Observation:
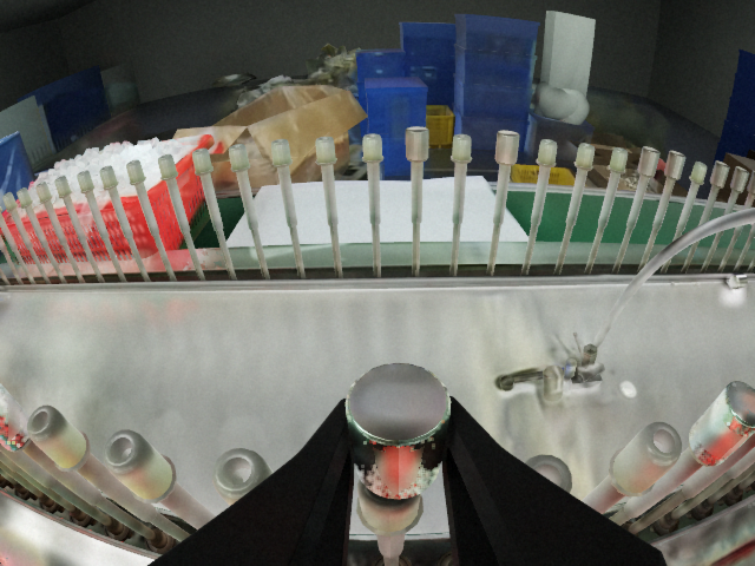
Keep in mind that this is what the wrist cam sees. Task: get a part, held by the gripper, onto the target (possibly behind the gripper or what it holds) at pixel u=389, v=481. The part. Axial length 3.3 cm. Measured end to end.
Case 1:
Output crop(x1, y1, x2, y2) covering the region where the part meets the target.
crop(310, 366, 510, 566)
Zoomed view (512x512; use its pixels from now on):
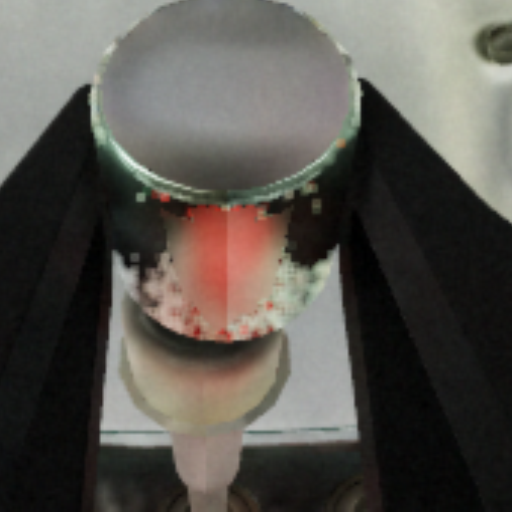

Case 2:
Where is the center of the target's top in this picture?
(203, 295)

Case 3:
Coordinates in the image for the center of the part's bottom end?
(225, 244)

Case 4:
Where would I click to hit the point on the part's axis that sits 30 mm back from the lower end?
(225, 99)

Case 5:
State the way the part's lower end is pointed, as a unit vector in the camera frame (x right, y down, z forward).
[0.04, 0.81, 0.58]

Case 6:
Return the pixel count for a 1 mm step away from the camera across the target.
7.5

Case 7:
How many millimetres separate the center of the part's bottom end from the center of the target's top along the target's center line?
5.2 mm

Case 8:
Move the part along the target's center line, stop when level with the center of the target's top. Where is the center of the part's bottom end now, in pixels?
(224, 260)

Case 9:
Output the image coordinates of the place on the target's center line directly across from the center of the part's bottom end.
(202, 280)

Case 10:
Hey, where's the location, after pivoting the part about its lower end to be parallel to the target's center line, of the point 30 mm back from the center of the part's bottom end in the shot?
(228, 119)

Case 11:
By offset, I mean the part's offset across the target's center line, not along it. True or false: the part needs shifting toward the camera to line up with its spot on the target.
True

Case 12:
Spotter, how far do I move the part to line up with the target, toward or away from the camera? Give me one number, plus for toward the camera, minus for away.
+4.7 mm

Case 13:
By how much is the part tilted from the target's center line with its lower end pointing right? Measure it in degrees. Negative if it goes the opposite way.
1

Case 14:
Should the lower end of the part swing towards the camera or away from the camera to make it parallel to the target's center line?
Away

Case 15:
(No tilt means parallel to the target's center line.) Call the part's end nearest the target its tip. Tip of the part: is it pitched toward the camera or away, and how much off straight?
Toward, 4°
